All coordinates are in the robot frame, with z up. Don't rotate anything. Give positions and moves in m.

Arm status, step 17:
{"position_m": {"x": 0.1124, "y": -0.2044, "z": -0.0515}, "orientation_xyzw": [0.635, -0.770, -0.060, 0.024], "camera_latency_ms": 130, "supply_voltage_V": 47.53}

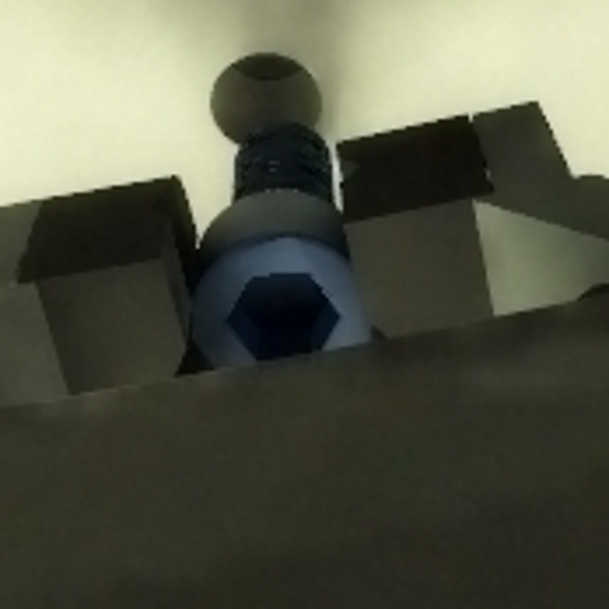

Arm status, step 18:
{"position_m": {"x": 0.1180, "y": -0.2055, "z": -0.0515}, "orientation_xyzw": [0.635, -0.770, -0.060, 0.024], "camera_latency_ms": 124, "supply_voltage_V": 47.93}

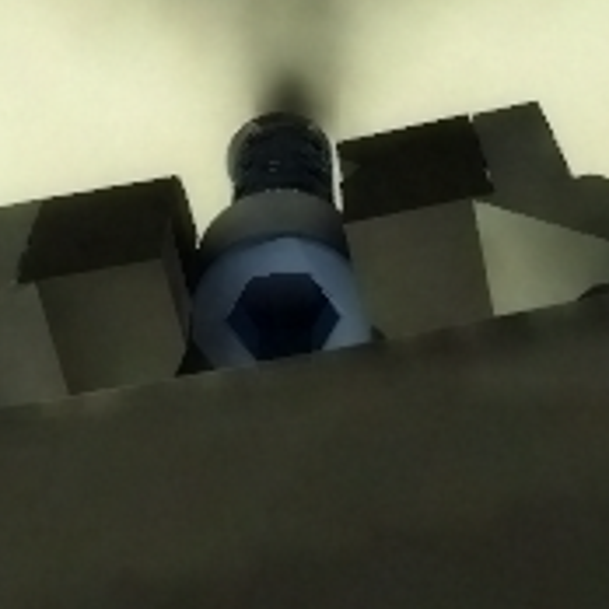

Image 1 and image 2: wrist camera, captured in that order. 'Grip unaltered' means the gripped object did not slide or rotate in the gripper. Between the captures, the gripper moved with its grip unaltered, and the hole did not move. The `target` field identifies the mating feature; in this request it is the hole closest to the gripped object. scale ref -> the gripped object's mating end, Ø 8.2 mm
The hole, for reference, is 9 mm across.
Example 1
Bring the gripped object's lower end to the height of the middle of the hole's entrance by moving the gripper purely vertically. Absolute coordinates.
{"x": 0.1180, "y": -0.2055, "z": -0.0551}
